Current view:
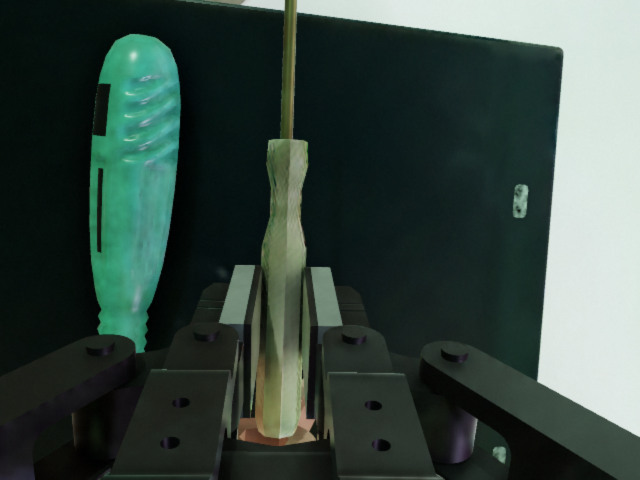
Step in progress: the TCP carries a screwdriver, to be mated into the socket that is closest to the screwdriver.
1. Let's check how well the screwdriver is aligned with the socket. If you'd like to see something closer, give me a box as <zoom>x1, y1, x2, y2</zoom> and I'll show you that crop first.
<zoom>170, 230, 420, 480</zoom>
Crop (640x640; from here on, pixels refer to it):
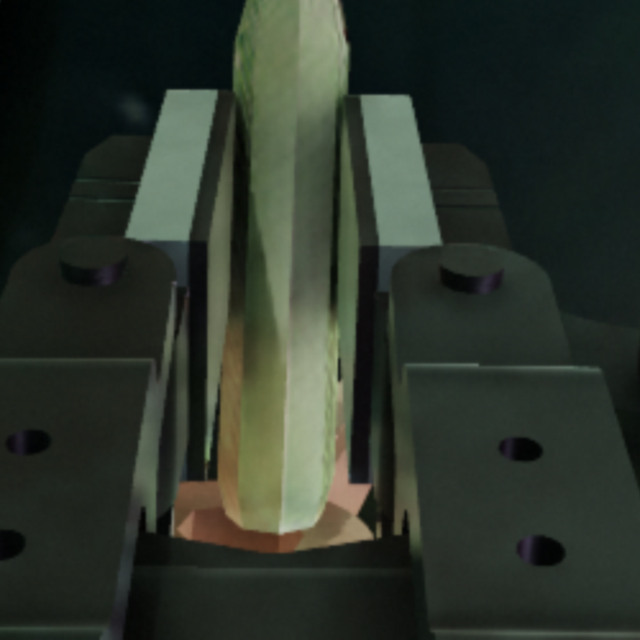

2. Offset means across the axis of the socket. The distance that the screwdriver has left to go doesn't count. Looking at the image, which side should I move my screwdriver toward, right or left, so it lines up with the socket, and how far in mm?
Left, 3.2 mm

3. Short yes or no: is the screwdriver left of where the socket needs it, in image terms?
No

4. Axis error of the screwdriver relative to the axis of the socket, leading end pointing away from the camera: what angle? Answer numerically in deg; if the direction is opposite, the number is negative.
-2

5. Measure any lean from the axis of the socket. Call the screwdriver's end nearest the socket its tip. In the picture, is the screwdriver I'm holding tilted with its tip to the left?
No

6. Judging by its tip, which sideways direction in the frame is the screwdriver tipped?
Right
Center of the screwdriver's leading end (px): (274, 513)
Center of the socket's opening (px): (241, 532)
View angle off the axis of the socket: 67 deg
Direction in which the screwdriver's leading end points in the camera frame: [-0.03, 1.00, 0.06]
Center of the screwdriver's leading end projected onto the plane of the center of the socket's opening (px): (272, 533)
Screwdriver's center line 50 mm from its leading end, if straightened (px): (327, 31)
